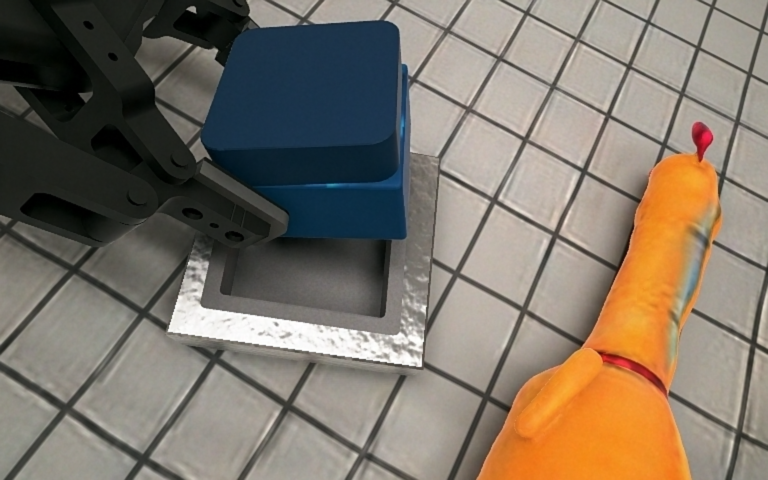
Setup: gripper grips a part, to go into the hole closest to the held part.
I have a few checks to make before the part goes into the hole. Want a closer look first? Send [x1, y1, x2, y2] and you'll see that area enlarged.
[110, 50, 470, 410]
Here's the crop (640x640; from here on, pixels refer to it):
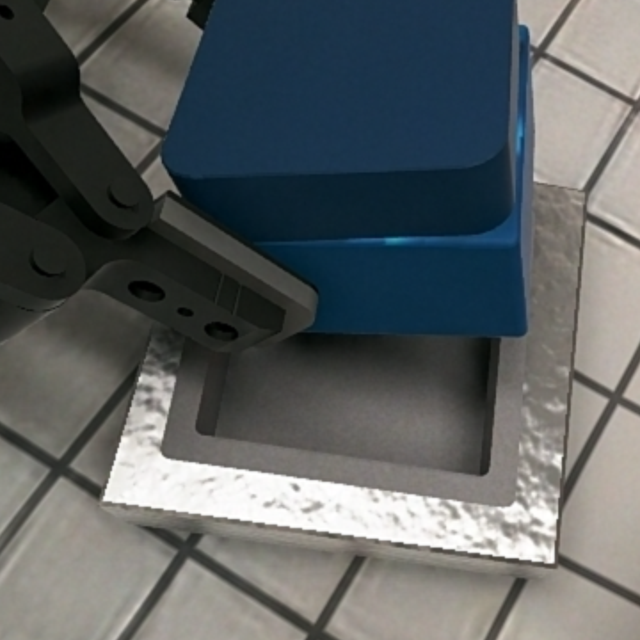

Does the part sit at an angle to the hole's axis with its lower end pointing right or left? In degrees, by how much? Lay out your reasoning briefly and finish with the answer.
Lower end at (394, 221)
30 mm back along its center line: (368, 126)
If it were straight, that would be at (399, 149)
The difference has a component of 31.3 px left
At about 4.84 px/mm, that's 31.3 / 4.84 = 6.5 mm
Its top leans asin(6.5 / 30) = 13° that way, so its lower end points right
So: 13° right

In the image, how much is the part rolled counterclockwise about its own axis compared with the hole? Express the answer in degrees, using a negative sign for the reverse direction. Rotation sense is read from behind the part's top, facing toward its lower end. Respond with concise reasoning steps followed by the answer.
Across its lower end, its midline runs from (259, 220) to (536, 222)
Matched to the hole, that would run from (260, 218) to (535, 225)
So it's rolled about 1° counterclockwise
So: 1

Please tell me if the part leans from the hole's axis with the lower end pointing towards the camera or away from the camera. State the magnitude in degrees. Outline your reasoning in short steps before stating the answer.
Lower end at (394, 221)
30 mm back along its center line: (368, 126)
If it were straight, that would be at (399, 149)
The difference has a component of 24.9 px away from the camera
At about 4.04 px/mm, that's 24.9 / 4.04 = 6.2 mm
Its top leans asin(6.2 / 30) = 12° that way, so its lower end points towards the camera
So: 12° towards

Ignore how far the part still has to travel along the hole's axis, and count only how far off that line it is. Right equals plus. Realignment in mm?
-7.3 mm

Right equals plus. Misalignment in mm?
7.3 mm

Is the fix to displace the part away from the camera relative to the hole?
No

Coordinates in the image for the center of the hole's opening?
(362, 318)

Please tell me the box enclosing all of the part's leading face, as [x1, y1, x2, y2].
[224, 125, 543, 339]

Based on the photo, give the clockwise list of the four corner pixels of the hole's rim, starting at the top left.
(250, 176), (517, 222), (487, 477), (180, 431)

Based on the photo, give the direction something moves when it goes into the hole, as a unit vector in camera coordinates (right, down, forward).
[-0.13, 0.37, 0.92]

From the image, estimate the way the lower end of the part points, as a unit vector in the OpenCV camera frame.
[0.09, 0.55, 0.83]

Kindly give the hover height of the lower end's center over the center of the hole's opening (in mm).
15.5

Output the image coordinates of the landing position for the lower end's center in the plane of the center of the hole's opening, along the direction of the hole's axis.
(393, 251)
